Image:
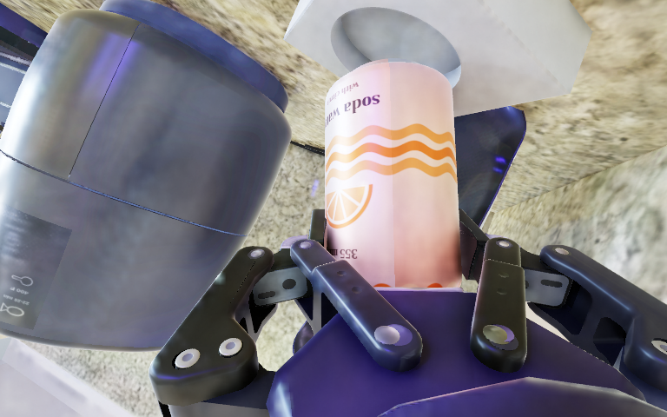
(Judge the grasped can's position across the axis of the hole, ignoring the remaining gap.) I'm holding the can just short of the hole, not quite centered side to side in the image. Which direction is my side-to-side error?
Rightward.

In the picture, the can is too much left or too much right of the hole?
Too much right

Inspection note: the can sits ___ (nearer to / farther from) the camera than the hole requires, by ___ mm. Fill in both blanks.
Farther from, 5.0 mm

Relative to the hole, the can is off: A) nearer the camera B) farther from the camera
B

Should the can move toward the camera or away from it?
toward

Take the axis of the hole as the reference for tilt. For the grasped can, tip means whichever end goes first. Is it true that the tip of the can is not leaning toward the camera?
Yes

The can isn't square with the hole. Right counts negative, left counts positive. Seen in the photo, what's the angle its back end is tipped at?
-22°

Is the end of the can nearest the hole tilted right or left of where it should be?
left
